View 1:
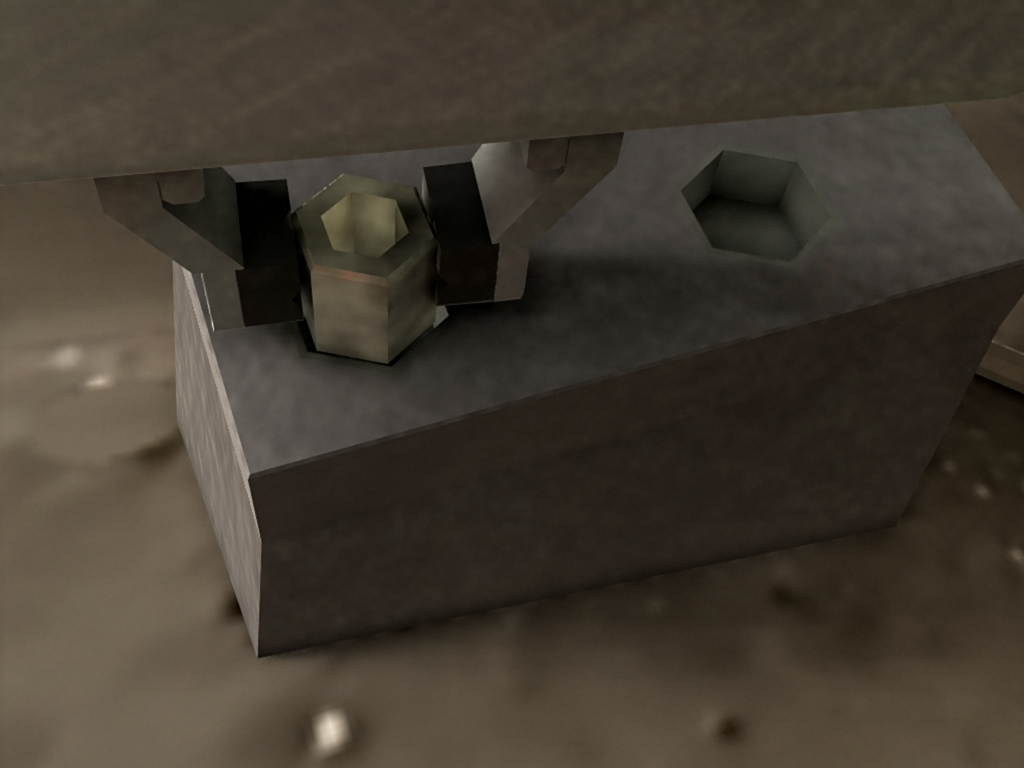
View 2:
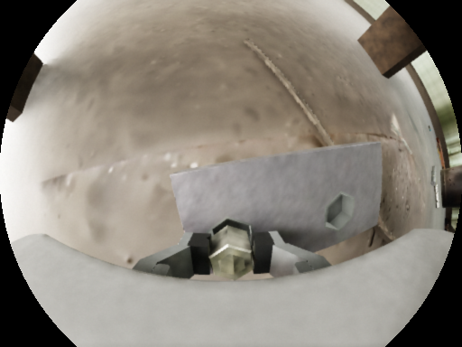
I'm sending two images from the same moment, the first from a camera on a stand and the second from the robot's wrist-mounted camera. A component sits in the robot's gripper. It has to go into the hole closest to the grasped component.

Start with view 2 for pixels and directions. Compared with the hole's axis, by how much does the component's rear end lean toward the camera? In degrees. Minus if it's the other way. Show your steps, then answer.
If it were straight, the component would be seen about 32° from end-on
It's seen about 31° from end-on
Its rear end leans 32 - 31 = 1° toward the camera, so its leading end points away from the camera
Answer: 1
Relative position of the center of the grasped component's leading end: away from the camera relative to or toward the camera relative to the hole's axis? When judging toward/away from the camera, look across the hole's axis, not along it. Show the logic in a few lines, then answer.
View 2: leading end at [230, 242], hole at [231, 239]
View 1: leading end at [366, 308], hole at [366, 300]
Let g be the gap along the axis, d the offset away from view 2's camera, and s the offset to the right in view 2
s ≈ -0.3 mm
In view 2 it looks 2.0 mm out along the axis: 0.52 g + 0.85 d = 2.0
In view 1 it looks -1.3 mm out along the axis: 0.58 g - 0.81 d + 0.1 s = -1.3
Solving: g = 0.6 mm, d = 2.0 mm
Answer: away
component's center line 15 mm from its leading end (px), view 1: [365, 252]
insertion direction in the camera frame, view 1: [-0.08, 0.52, 0.85]
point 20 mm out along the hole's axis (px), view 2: [231, 259]
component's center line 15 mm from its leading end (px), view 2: [231, 256]
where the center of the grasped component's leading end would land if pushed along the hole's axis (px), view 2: [230, 241]
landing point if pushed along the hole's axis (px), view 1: [366, 310]
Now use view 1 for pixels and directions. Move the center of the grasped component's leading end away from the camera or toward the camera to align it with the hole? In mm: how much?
away, 2.0 mm
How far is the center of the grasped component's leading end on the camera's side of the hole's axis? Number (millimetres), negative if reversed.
2.0
